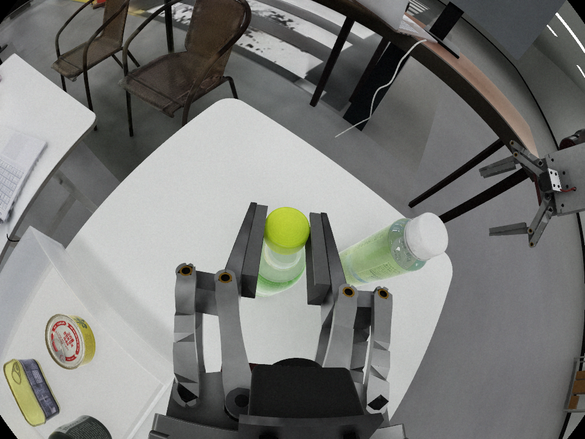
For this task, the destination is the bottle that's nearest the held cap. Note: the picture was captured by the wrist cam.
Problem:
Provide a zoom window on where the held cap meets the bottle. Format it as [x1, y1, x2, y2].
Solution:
[240, 190, 340, 290]
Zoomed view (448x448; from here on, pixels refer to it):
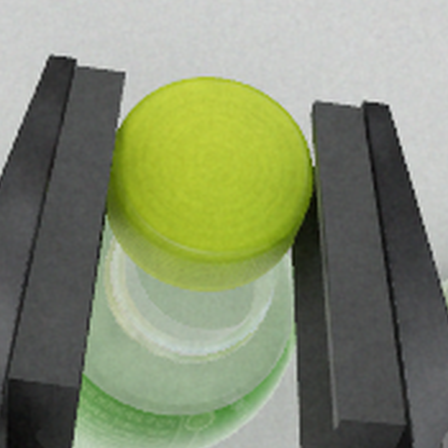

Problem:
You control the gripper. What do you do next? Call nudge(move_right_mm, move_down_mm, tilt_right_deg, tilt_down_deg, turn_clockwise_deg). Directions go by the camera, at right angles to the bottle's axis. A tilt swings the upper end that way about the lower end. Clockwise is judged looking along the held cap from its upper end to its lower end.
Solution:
nudge(5.4, 3.5, 6, 6, 0)

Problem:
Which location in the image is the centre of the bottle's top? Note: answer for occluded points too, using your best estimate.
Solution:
[208, 256]

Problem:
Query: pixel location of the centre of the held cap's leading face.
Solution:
[203, 198]

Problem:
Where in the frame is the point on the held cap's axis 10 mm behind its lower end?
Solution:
[211, 170]

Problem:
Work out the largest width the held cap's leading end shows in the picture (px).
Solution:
198

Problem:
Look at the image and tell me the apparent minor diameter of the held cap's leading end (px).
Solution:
180

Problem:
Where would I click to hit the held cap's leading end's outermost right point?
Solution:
[301, 201]

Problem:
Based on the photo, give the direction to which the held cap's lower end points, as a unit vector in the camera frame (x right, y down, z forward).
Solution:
[-0.14, 0.45, 0.88]

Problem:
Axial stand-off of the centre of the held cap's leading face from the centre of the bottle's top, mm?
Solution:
21.1 mm

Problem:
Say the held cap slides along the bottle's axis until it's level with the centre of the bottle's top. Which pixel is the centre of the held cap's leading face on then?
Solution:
[177, 234]

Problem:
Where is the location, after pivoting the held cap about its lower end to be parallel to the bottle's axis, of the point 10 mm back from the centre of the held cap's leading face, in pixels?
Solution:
[218, 177]
